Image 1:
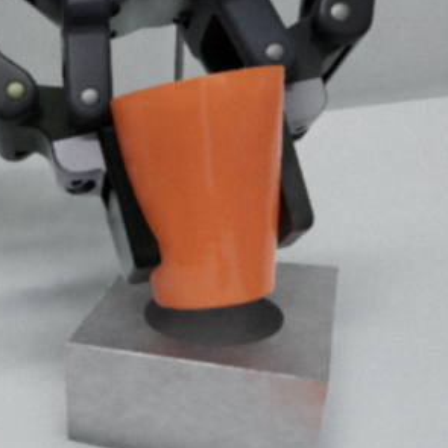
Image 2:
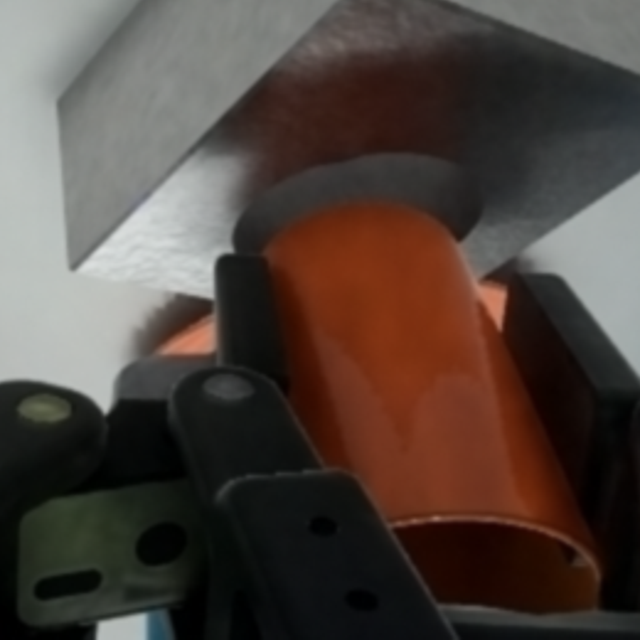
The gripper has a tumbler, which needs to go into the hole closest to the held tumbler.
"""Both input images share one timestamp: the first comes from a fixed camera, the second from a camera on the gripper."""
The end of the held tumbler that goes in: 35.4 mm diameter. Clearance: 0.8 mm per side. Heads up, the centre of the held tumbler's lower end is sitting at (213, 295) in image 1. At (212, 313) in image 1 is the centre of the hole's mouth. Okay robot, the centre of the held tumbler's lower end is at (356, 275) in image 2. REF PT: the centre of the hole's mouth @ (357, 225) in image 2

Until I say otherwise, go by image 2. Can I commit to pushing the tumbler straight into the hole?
No. Tilt the tumbler's back end 15° to the far side, pivoting on its leading end. Move the tumbler 1.8 mm right and 2.3 mm to the near side. Then guide it straight in.
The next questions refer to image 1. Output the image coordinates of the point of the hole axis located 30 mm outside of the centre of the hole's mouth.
(220, 206)
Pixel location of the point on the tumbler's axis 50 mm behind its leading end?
(195, 96)
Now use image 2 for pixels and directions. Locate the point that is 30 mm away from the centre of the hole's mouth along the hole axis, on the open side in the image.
(401, 419)
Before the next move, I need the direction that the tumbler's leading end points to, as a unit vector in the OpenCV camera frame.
[-0.05, -0.66, 0.75]
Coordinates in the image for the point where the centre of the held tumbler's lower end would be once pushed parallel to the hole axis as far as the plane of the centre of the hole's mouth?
(347, 235)
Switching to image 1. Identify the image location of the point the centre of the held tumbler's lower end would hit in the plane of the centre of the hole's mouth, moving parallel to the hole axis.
(211, 318)
